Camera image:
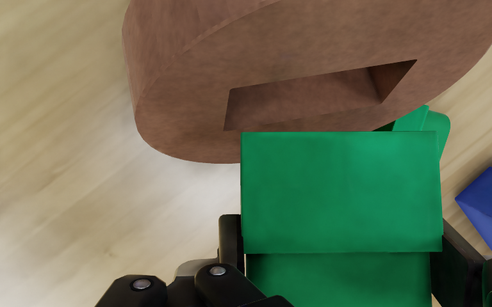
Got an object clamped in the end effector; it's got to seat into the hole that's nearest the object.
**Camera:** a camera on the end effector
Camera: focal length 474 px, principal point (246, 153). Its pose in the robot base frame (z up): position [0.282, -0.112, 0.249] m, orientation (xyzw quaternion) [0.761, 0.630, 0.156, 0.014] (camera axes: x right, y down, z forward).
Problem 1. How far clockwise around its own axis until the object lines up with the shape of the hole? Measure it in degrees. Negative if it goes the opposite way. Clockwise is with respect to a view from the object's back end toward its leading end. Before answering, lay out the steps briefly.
Across its leading end, its midline runs from (240, 139) to (419, 138)
Matched to the hole, that would run from (241, 137) to (415, 139)
So it's rolled about 7° counterclockwise
So: +7
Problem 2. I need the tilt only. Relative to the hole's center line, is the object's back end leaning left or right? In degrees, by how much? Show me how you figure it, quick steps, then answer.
Leading end at (330, 138)
50 mm back along its center line: (335, 285)
If it were straight, that would be at (376, 282)
The difference has a component of 41.5 px left
At about 3.11 px/mm, that's 41.5 / 3.11 = 13.3 mm
Its back end leans asin(13.3 / 50) = 15° that way, so its leading end points right
So: 15 degrees left
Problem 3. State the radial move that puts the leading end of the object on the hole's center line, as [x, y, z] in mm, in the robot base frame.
[0.1, -0.7, -0.2]
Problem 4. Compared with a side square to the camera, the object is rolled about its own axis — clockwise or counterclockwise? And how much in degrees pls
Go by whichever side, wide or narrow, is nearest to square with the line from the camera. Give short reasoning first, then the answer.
Across its leading end, its midline runs from (240, 139) to (419, 138)
Square to the camera, that would run from (241, 141) to (425, 135)
So it's rolled about 11° clockwise
So: 11 degrees clockwise
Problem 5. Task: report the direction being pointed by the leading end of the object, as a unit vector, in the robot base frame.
[-0.92, 0.22, -0.33]
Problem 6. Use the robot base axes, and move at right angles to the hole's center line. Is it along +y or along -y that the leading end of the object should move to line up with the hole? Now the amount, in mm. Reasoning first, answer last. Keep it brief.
Move right ≈ -0.7 mm, along [-0.18, 0.93, 0.31]
Move farther from the camera ≈ 0.0 mm, along [0.53, 0.36, -0.77]
y: -0.7 × 0.93 + 0.0 × 0.36 = -0.7 mm
So: 0.7 mm -y
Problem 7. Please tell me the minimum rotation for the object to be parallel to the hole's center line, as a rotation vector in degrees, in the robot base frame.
[-7, -14, 9]
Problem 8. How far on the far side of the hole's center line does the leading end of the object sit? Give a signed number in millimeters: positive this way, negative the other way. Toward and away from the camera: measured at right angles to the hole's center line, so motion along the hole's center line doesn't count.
0.0
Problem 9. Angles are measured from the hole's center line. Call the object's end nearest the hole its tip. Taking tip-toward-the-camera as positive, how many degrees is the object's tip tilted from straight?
9 degrees
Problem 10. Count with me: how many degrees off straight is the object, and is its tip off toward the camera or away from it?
9 degrees, toward the camera.
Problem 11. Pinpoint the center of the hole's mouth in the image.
(315, 97)
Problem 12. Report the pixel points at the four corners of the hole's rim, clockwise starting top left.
(229, 88), (418, 58), (381, 104), (222, 131)
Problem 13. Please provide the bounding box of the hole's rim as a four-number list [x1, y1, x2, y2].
[222, 58, 418, 131]
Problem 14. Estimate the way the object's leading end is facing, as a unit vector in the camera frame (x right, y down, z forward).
[-0.01, -0.99, 0.12]
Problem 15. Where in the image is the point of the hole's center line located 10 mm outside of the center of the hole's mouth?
(322, 122)
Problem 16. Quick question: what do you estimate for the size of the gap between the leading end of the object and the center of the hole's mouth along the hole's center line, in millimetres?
16.6
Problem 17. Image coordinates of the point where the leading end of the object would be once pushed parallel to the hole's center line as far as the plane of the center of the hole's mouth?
(317, 96)
